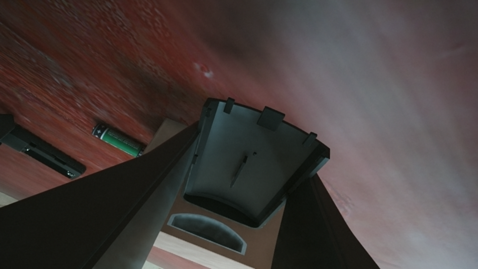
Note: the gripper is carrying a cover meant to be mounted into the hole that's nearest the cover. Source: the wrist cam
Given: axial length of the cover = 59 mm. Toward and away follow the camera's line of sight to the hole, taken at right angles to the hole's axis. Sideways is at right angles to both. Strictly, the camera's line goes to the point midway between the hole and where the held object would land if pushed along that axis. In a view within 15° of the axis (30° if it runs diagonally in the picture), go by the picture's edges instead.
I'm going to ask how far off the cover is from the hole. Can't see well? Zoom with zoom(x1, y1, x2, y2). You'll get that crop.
zoom(80, 19, 330, 269)
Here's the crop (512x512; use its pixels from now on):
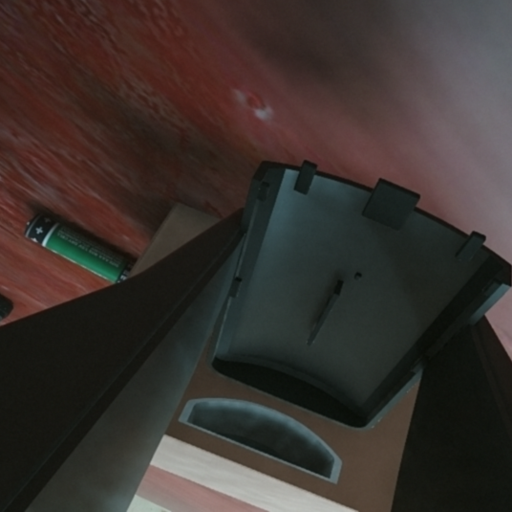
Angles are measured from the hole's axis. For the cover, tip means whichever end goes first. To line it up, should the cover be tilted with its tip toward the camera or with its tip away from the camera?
Tilt it 5° with its tip away from the camera.
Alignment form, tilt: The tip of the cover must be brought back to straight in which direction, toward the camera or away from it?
The tip must be brought back 5° away from the camera.
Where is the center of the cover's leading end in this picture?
(289, 387)
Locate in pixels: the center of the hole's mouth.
(265, 430)
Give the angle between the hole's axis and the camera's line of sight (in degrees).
17
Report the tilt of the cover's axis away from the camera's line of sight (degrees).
27
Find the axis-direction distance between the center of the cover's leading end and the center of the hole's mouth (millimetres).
31.3
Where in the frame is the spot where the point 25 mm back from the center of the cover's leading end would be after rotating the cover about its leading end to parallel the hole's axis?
(318, 338)
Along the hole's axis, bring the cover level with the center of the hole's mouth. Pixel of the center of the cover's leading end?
(265, 428)
